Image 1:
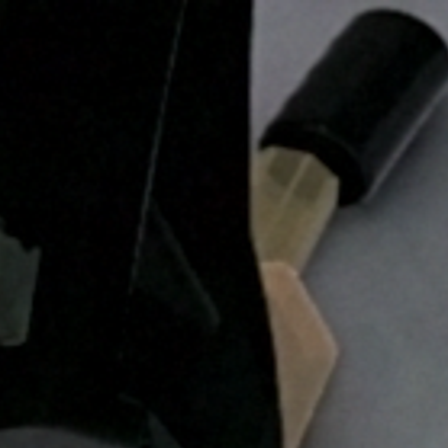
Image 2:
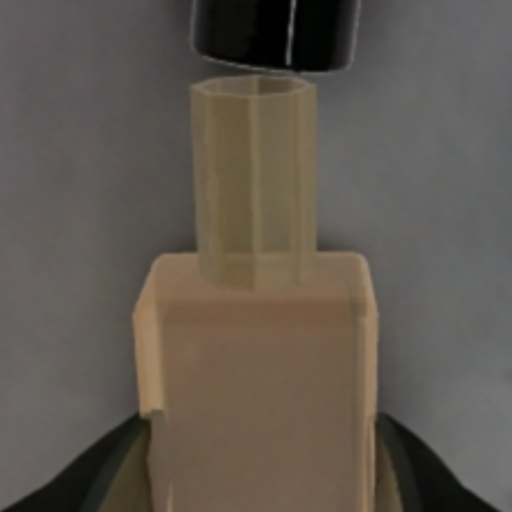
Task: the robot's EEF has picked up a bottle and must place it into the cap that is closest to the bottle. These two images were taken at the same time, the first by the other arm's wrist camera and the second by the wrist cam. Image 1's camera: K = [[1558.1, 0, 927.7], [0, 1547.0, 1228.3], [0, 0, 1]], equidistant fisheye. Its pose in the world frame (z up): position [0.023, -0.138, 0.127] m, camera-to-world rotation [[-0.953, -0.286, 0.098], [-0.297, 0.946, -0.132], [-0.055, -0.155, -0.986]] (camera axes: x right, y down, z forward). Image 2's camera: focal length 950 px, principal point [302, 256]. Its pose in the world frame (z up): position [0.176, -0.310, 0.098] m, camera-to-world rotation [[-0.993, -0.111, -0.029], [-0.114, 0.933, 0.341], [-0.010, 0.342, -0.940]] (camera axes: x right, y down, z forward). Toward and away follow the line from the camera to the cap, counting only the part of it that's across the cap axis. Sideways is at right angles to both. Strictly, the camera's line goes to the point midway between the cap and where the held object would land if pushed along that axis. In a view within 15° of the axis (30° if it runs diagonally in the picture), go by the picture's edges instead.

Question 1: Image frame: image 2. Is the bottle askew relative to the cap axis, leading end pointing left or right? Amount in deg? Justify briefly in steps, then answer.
Leading end at [253, 85]
50 mm back along its center line: [260, 416]
If it were straight, that would be at [221, 415]
The difference has a component of 39.7 px right
At about 6.63 px/mm, that's 39.7 / 6.63 = 6.0 mm
Its tail end leans asin(6.0 / 50) = 7° that way, so its leading end points left
Final answer: Left, 7 degrees
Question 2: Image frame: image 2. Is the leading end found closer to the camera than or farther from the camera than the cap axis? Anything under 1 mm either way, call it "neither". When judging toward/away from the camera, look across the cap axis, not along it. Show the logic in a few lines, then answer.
Image 2: leading end at [253, 85], cap at [271, 59]
Image 1: leading end at [291, 181], cap at [313, 167]
Let g be the gap along the axis, d the offset away from image 2's camera, and s the offset to the right in image 2
s ≈ -2.0 mm
In image 2 it looks 3.7 mm out along the axis: 0.99 g - 0.15 d = 3.7
In image 1 it looks -1.7 mm across the axis (right is positive): 0.69 d + 0.73 s = -1.7
Solving: g = 3.7 mm, d = -0.3 mm
Final answer: neither
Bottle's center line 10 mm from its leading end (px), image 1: [267, 225]
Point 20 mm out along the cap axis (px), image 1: [252, 256]
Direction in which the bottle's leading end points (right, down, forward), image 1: [0.18, -0.97, 0.14]
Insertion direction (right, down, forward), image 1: [0.30, -0.95, 0.13]
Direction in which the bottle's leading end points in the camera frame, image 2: [-0.01, -0.94, -0.35]
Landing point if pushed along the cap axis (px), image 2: [255, 57]
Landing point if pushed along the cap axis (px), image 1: [302, 166]
